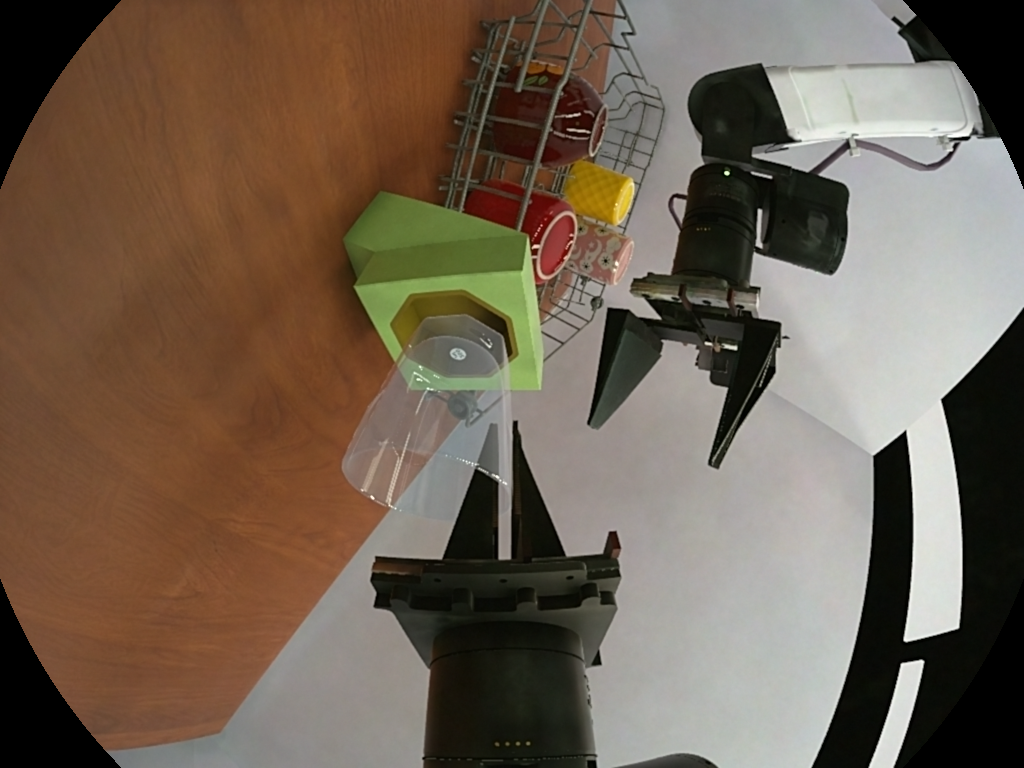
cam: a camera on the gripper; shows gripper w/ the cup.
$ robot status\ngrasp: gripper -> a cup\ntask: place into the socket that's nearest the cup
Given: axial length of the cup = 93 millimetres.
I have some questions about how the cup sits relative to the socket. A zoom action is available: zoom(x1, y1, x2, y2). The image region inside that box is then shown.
zoom(340, 240, 660, 560)
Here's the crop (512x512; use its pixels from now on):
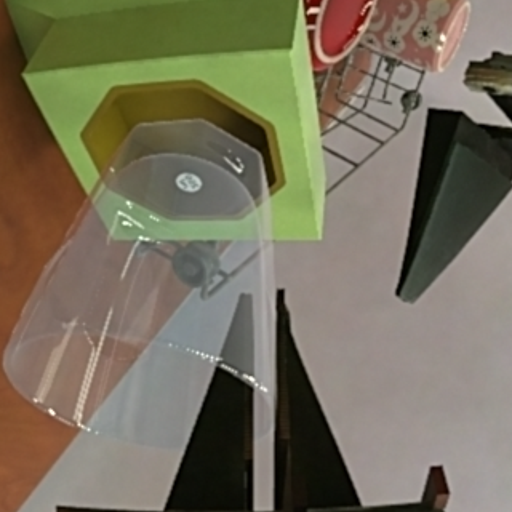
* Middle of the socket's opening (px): (182, 159)
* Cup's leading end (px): (189, 179)
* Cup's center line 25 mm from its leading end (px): (177, 228)
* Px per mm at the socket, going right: 2.5
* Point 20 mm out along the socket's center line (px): (171, 198)
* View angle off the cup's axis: 46°
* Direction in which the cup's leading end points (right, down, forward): [0.08, -0.76, 0.64]
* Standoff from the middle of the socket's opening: 9.2 mm
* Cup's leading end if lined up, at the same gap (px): (177, 176)
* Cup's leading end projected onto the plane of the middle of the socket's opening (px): (194, 161)
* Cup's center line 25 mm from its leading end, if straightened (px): (176, 231)
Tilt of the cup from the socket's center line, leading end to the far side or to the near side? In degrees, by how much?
4° to the far side
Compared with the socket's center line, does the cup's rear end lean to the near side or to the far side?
Near side
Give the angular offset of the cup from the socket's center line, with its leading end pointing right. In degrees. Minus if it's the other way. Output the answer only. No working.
0
